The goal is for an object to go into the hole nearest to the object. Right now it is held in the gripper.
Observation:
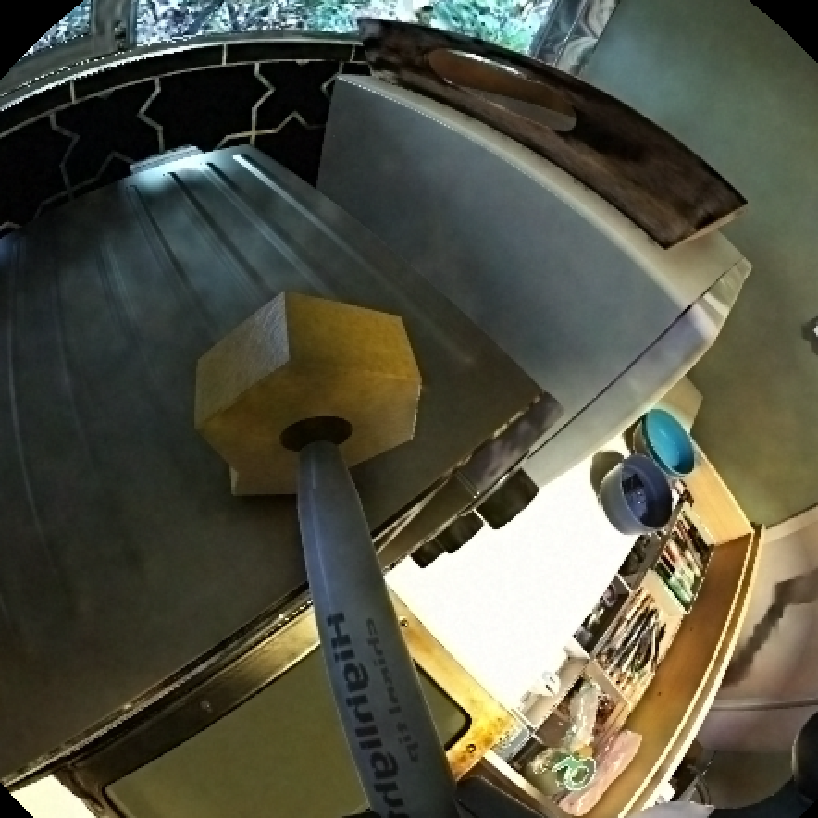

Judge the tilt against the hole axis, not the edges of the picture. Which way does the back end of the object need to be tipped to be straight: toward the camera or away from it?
The back end needs to be tipped away from the camera.
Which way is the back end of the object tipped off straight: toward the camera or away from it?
The back end is tipped toward the camera.
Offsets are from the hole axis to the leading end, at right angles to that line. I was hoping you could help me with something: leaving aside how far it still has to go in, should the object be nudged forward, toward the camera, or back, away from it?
forward
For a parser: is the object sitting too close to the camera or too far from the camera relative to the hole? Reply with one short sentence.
It is too far from the camera.
